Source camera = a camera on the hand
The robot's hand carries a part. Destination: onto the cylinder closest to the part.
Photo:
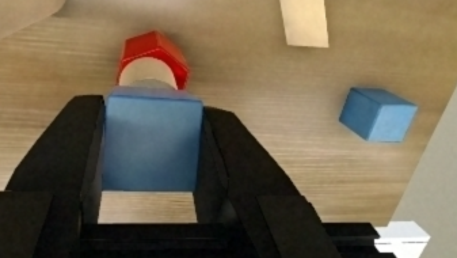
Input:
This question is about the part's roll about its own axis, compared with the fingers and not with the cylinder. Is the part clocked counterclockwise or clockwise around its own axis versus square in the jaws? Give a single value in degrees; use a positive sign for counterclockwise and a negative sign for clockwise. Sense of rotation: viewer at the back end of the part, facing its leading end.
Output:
-1
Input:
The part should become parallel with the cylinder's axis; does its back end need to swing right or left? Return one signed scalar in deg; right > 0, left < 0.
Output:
-2
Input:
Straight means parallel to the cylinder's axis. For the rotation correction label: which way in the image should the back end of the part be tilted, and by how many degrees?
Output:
Left, 2°
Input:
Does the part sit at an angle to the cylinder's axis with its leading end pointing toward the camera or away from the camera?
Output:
away
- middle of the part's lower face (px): (148, 122)
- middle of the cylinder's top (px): (149, 109)
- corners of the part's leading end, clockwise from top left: (114, 85), (186, 90), (180, 157), (108, 155)
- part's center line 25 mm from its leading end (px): (152, 141)
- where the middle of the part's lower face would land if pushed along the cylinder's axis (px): (147, 110)
